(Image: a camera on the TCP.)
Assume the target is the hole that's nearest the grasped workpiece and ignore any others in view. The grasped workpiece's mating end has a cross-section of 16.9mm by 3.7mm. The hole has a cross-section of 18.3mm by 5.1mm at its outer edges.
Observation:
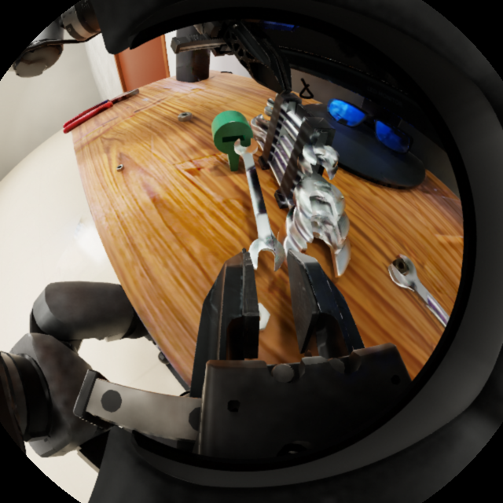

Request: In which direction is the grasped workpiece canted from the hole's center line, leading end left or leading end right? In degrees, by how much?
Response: right, 6°
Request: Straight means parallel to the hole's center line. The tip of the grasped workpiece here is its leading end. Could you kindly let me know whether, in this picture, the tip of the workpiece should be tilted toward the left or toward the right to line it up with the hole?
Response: The tip should be tilted toward the left.
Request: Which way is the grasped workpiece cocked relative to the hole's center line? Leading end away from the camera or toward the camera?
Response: toward
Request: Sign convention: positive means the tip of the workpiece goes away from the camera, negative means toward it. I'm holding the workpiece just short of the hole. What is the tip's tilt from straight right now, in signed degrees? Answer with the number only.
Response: -7
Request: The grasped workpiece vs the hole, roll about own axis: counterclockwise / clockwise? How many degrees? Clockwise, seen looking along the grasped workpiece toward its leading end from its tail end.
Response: counterclockwise, 3°
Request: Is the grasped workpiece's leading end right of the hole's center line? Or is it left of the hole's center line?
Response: right
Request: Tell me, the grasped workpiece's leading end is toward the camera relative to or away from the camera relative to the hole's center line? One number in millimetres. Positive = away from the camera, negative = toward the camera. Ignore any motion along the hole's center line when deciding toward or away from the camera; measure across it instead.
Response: -3.0
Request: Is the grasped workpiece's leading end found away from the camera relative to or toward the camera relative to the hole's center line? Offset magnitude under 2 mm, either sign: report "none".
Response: toward
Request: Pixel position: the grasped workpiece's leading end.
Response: [244, 139]
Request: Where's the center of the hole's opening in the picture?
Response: [233, 138]
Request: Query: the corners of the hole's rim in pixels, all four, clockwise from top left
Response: [222, 137], [245, 135], [244, 140], [222, 142]
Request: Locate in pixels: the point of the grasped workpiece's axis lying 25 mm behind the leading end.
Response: [249, 162]
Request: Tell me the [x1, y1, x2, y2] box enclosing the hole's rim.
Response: [222, 135, 245, 142]
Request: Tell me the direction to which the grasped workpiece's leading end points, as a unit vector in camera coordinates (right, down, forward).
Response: [-0.15, -0.93, 0.34]
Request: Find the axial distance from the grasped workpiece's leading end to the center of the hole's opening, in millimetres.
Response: 12.2 mm
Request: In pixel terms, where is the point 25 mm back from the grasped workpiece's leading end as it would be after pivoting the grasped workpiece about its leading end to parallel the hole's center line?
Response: [252, 158]
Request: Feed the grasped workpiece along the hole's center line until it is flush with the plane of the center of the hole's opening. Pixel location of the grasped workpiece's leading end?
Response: [241, 132]
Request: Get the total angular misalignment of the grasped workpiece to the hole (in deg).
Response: 9°
